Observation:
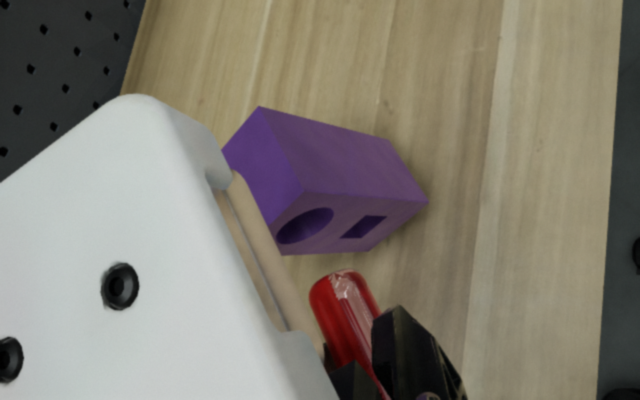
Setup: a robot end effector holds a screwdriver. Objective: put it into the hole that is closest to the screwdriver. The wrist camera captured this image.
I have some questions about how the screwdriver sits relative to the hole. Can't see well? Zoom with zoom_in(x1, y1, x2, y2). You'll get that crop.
zoom_in(190, 140, 450, 400)
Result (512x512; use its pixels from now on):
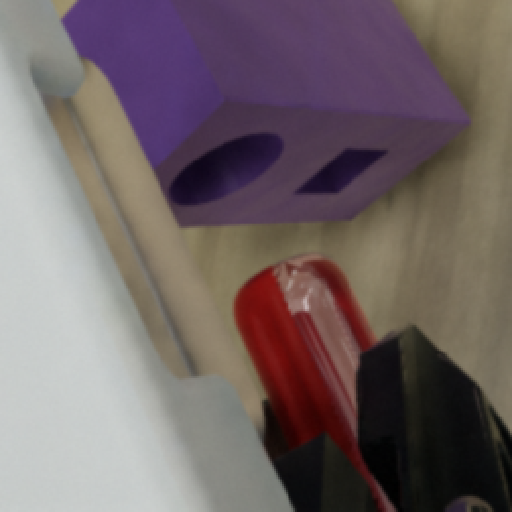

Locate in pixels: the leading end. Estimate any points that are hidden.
[278, 272]

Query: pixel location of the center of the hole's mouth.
[226, 170]

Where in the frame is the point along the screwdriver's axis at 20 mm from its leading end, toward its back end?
[324, 371]

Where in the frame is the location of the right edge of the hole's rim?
[282, 140]

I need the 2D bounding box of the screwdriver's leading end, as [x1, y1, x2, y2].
[232, 246, 324, 297]

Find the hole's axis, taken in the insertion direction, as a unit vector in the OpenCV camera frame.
[-0.44, -0.80, 0.41]

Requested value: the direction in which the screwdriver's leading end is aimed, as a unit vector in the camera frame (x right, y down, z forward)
[-0.39, -0.81, 0.43]

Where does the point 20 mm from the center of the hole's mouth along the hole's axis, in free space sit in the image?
[273, 258]

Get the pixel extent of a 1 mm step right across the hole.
5.2

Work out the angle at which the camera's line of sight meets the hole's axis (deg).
68°

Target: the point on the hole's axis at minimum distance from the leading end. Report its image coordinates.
[279, 271]

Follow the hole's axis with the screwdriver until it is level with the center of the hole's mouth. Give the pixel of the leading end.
[226, 170]

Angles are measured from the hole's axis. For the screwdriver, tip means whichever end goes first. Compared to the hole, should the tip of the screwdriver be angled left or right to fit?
Left.

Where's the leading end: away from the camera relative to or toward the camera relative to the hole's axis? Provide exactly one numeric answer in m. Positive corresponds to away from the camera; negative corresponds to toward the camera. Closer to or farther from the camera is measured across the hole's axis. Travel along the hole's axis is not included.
0.000
